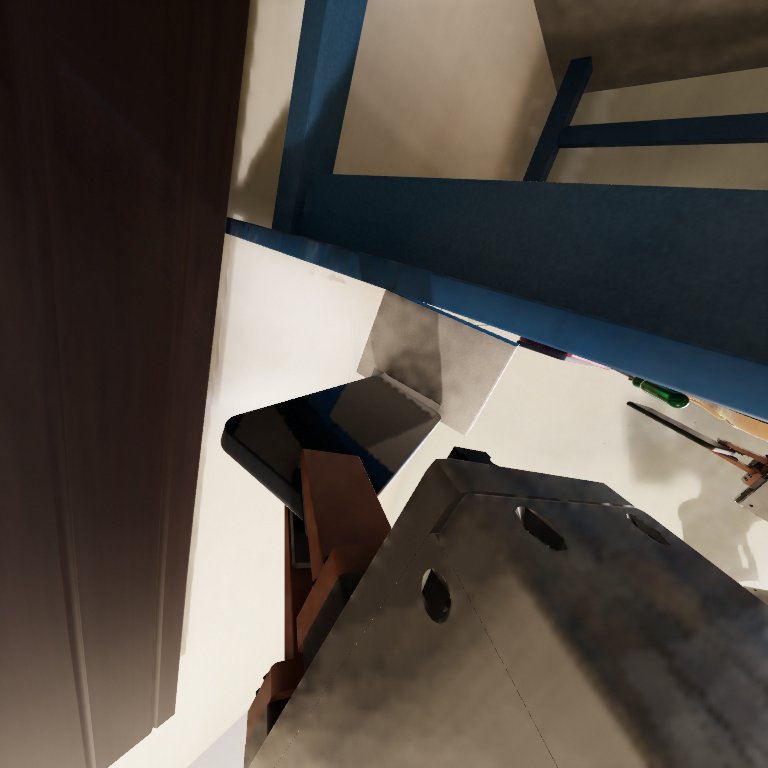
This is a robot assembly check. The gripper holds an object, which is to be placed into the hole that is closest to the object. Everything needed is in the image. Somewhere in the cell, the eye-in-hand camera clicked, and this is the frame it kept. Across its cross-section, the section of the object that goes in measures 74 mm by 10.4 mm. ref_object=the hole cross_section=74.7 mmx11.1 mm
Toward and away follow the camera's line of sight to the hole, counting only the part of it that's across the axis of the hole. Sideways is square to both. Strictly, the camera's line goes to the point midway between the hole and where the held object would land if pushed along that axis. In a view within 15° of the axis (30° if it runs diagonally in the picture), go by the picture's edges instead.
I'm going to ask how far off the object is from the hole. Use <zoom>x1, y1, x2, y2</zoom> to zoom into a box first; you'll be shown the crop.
<zoom>120, 230, 490, 600</zoom>
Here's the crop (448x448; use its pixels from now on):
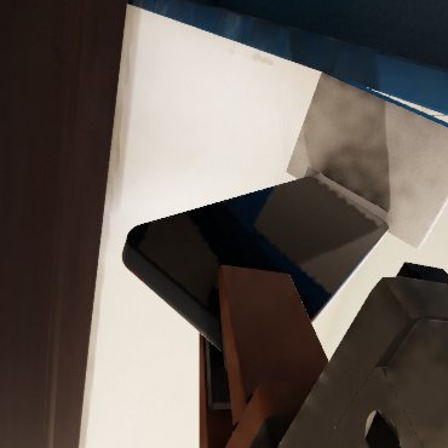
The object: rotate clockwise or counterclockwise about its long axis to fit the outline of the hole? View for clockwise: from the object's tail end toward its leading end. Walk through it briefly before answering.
Across its leading end, its midline runs from [315, 183] to [382, 226]
Matched to the hole, that would run from [314, 185] to [383, 223]
So it's rolled about 3° clockwise
Answer: counterclockwise
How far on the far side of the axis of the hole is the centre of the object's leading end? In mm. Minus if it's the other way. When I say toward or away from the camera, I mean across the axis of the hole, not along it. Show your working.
Leading end at [347, 204], hole at [343, 193]
Gap along the axis ≈ 2.5 mm
Pushed straight in, it lands at [349, 203]
Its miss has a component of 0.4 px to the near side
Scale that way ≈ 1.14 px/mm
Offset = 0.4 / 1.14 = 0.4 mm
Answer: -0.4
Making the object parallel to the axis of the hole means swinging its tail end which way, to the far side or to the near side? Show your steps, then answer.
If it were straight, the object would be seen about 27° from end-on
It's seen about 22° from end-on
Its tail end leans 27 - 22 = 5° to the near side, so its leading end points to the far side
Answer: far side
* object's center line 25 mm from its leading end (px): [336, 210]
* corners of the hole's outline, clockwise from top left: [308, 165], [388, 211], [382, 223], [303, 177]
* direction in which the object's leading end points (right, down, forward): [0.40, -0.15, 0.90]
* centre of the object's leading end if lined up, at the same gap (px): [342, 194]
